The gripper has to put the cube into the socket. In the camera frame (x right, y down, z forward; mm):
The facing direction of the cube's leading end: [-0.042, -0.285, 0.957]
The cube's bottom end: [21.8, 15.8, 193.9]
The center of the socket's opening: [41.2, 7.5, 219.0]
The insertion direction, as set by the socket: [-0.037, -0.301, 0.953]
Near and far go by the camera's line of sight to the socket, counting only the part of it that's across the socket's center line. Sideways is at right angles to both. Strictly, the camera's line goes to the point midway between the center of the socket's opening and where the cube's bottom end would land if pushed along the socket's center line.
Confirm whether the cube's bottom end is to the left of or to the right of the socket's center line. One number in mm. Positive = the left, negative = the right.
18.2

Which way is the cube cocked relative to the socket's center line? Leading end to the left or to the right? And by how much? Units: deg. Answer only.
Left, 1 degree

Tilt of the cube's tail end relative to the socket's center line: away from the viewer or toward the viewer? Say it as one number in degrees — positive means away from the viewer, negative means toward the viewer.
-1
